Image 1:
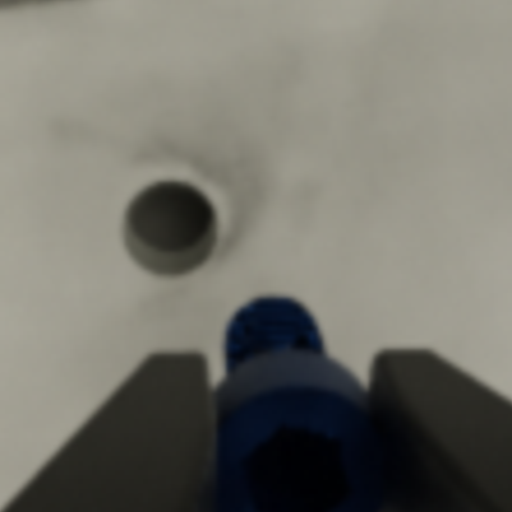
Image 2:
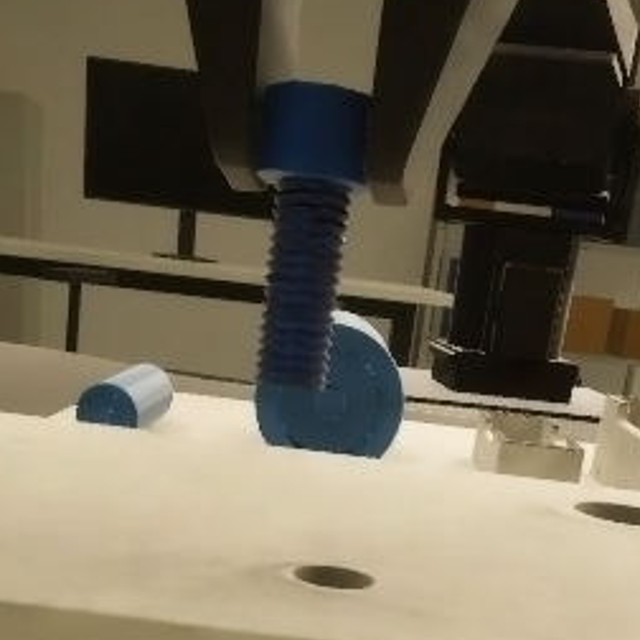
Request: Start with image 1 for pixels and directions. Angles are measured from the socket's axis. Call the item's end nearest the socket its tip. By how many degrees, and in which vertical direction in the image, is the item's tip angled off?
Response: 6° up
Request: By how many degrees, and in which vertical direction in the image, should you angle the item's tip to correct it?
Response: 6° down
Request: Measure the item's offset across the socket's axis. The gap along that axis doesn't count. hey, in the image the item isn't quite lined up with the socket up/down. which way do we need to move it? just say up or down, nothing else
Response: up
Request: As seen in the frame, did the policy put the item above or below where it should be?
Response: Below
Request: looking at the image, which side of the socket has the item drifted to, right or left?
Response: right
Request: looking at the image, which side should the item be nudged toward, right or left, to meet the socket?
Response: left
